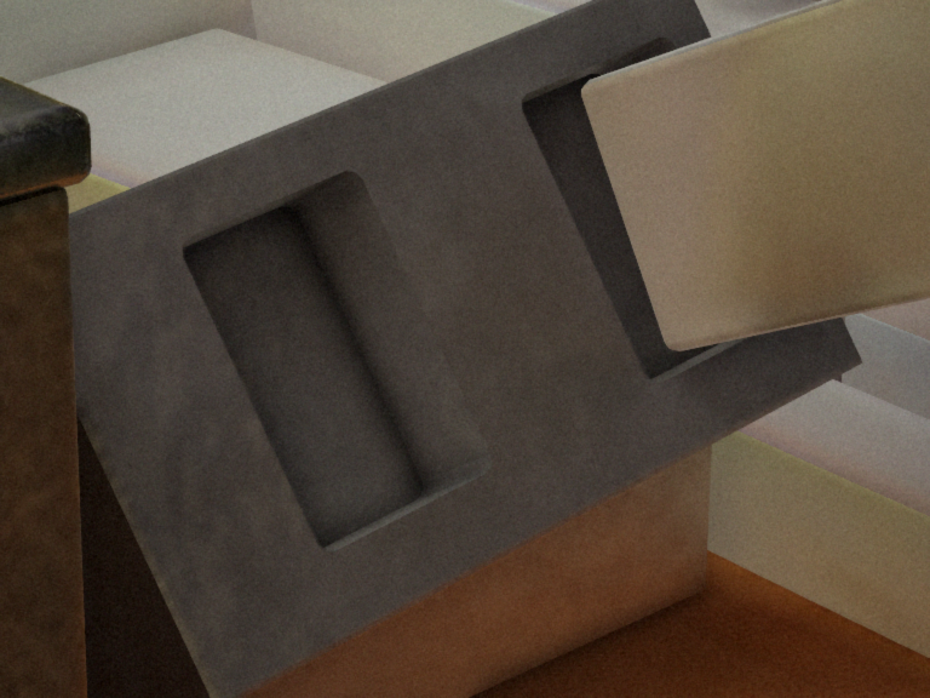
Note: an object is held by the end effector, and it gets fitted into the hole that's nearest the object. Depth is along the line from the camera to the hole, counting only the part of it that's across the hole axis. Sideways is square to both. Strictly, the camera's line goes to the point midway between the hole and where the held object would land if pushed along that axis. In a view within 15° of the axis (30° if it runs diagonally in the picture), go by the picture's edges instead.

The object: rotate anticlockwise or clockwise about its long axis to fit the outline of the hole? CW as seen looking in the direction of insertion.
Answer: anticlockwise
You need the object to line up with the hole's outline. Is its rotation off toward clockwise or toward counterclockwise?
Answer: It's off toward clockwise.
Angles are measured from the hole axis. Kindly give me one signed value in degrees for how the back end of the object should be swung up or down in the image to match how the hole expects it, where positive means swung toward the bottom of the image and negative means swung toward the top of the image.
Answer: -6.2°
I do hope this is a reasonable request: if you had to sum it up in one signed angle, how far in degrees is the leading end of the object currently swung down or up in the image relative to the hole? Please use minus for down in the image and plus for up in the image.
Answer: +6.2°
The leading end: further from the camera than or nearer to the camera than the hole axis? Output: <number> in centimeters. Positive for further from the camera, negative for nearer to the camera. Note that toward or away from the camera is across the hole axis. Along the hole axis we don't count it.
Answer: 0.08
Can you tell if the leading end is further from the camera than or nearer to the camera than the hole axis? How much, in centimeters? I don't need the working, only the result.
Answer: further, 0.08 cm
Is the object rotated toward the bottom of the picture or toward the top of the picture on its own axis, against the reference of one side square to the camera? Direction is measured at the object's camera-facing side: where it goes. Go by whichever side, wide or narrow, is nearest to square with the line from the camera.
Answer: down
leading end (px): [685, 195]
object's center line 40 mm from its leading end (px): [854, 149]
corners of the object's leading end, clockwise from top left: [573, 86], [706, 40], [793, 300], [664, 355]
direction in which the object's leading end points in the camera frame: [-0.57, 0.13, 0.81]
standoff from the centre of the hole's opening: 0.57 cm
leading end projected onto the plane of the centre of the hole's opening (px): [664, 205]
